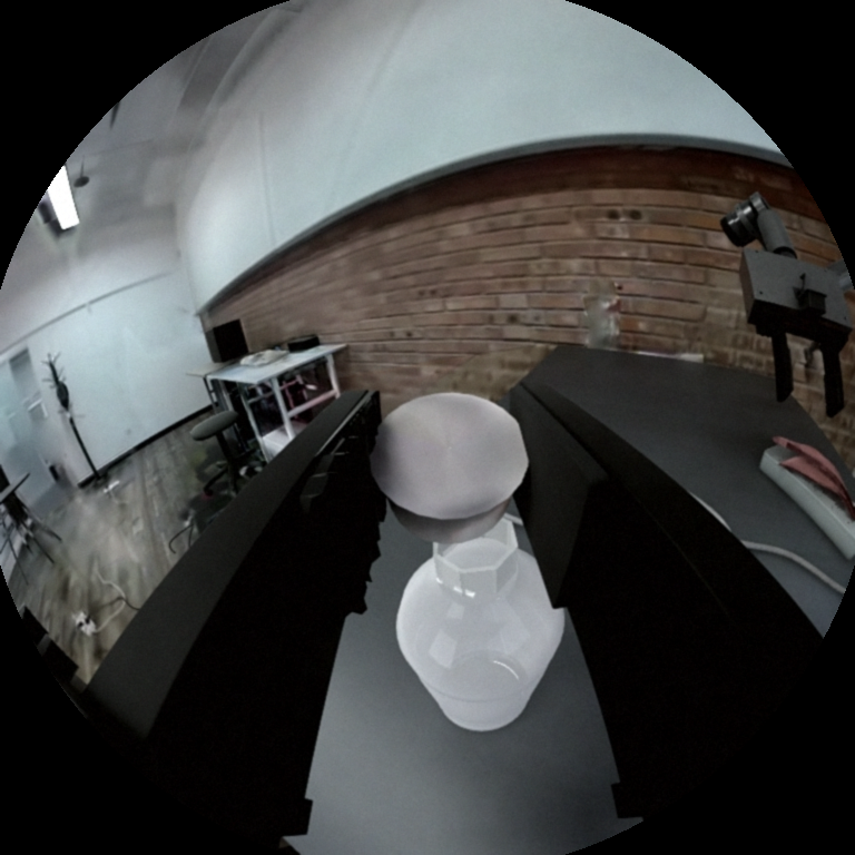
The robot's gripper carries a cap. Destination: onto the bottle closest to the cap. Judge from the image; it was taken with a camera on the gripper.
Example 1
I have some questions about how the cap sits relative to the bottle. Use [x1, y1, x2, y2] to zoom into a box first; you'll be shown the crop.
[290, 350, 570, 630]
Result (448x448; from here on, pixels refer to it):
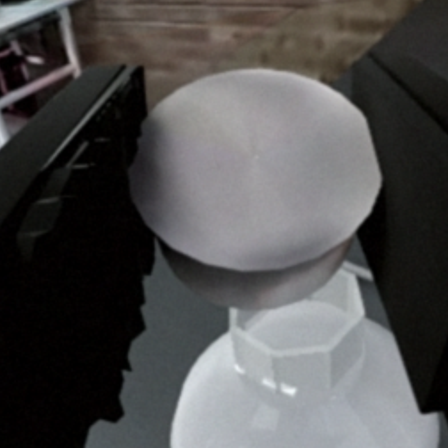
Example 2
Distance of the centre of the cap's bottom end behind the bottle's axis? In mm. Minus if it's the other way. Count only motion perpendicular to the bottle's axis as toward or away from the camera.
-0.3
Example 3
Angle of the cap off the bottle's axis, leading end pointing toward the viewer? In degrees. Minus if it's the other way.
-20
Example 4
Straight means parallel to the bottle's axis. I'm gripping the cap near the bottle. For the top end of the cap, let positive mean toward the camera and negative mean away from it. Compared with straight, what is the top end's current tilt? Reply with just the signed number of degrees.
20
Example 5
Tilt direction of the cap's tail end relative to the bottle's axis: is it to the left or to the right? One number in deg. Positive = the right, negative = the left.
5
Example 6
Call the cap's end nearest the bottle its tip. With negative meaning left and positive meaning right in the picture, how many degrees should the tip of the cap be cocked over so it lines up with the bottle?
5°
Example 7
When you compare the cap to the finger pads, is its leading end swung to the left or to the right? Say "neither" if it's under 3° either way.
neither
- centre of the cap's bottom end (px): (255, 219)
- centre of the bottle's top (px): (295, 301)
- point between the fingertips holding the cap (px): (251, 142)
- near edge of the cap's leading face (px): (260, 311)
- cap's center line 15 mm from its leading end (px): (254, 160)
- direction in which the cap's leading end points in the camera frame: [0.06, 0.68, 0.73]
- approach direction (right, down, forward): [0.15, 0.88, 0.45]
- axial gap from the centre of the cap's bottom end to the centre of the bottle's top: 21.2 mm
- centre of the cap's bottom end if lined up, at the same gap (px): (287, 214)
